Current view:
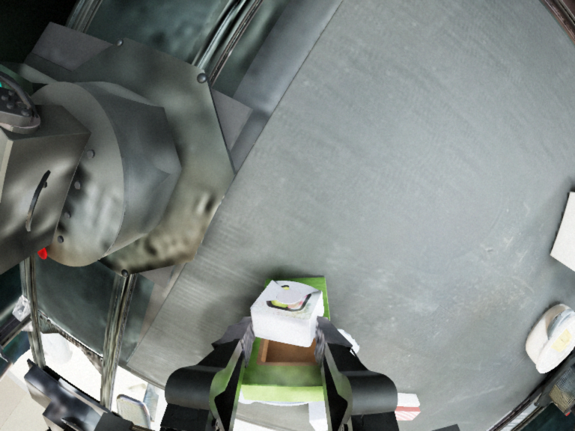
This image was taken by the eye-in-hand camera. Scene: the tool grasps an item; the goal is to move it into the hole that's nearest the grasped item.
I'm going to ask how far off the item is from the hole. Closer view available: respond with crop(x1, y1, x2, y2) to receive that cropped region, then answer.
crop(240, 270, 340, 370)
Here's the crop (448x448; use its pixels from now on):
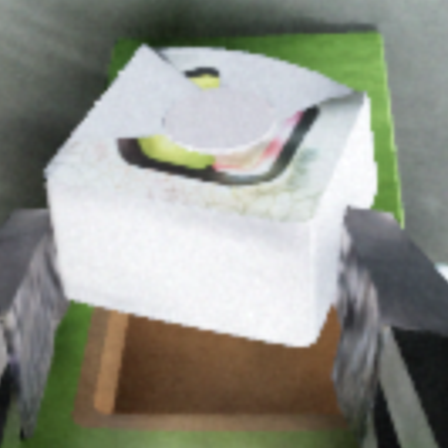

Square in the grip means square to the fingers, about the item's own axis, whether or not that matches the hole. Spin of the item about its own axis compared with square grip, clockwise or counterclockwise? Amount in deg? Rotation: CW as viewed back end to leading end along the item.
Clockwise, 19°

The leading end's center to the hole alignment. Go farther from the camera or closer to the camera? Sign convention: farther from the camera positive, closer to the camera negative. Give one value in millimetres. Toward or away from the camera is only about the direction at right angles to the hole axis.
-0.2

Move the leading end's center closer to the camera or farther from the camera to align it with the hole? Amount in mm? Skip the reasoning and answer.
Closer, 0.2 mm

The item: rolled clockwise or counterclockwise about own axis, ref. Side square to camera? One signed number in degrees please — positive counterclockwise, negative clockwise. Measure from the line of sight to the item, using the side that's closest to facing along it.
-22

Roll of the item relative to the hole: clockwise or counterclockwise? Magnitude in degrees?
Clockwise, 16°

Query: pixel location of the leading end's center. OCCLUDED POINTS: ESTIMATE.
(228, 240)

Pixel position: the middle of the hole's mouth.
(232, 320)

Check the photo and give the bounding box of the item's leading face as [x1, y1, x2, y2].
[59, 149, 380, 351]

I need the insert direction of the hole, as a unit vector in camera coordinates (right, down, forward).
[0.06, 0.95, 0.31]

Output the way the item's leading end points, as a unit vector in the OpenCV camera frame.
[0.06, 0.95, 0.30]

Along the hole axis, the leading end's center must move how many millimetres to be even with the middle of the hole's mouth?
16.7 mm

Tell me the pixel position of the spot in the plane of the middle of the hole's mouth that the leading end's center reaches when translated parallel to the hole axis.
(233, 320)

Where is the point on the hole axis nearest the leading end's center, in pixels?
(226, 241)

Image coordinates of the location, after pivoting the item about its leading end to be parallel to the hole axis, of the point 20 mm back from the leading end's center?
(220, 132)
